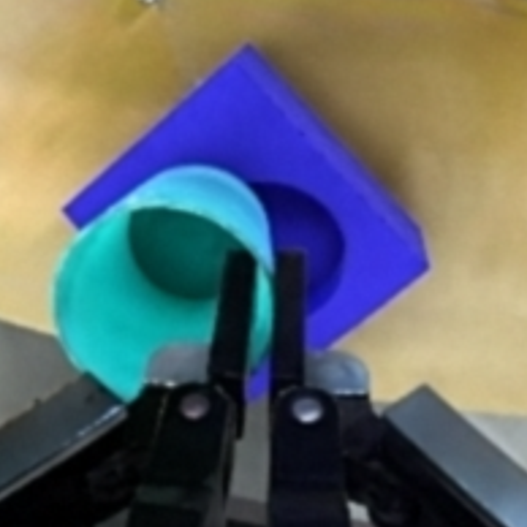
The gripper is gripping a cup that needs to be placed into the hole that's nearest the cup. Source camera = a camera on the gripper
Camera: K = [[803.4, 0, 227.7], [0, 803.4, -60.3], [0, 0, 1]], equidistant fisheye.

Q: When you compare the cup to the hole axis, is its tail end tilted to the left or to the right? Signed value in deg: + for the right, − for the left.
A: 0
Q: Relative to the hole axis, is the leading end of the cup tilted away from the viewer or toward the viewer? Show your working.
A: Leading end at (196, 234)
50 mm back along its center line: (167, 285)
If it were straight, that would be at (157, 306)
The difference has a component of 22.6 px toward the viewer
At about 3.74 px/mm, that's 22.6 / 3.74 = 6.0 mm
Its tail end leans asin(6.0 / 50) = 7° that way, so its leading end points away from the viewer
Answer: away
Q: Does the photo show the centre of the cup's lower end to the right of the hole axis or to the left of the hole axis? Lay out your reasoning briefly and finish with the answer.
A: Leading end at (196, 234), hole at (266, 256)
Gap along the axis ≈ 3.6 mm
Pushed straight in, it lands at (198, 230)
Its miss has a component of 72.3 px to the left
Scale that way ≈ 3.42 px/mm
Offset = 72.3 / 3.42 = 21.1 mm
Answer: left
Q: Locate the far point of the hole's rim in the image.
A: (238, 321)
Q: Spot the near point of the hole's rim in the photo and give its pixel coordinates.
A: (294, 186)
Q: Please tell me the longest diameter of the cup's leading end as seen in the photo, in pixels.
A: 144 px
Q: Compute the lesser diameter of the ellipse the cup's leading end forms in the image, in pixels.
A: 136 px
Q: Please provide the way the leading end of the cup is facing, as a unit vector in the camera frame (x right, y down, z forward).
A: [0.10, 0.12, 0.99]
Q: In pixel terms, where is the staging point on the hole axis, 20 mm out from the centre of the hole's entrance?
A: (258, 283)
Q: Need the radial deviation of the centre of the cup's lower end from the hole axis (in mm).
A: 21.1 mm
